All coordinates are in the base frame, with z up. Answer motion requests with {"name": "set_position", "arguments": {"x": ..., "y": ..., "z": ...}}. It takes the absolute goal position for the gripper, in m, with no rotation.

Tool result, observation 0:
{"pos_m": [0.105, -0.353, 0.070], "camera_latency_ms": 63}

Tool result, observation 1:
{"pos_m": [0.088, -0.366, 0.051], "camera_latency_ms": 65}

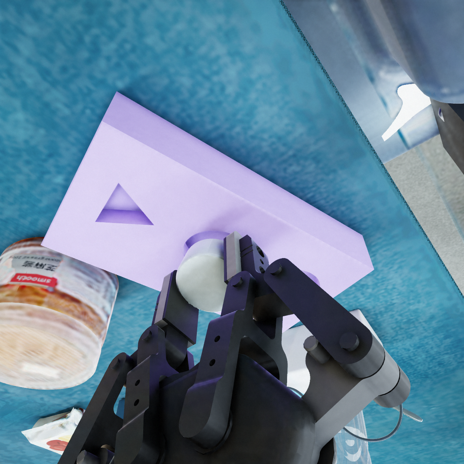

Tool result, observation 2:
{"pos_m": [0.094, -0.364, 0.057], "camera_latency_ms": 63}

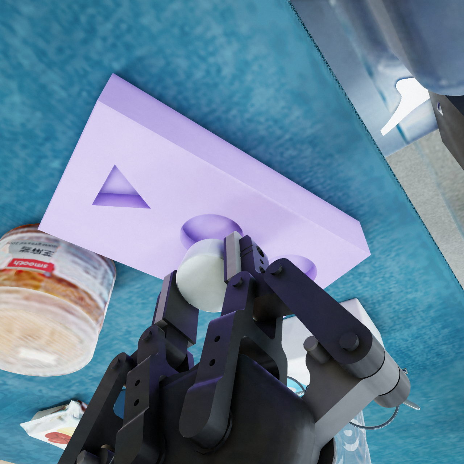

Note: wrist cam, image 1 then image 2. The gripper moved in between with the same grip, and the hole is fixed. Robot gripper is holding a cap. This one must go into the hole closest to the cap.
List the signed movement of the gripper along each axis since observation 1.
[0.006, 0.002, 0.006]
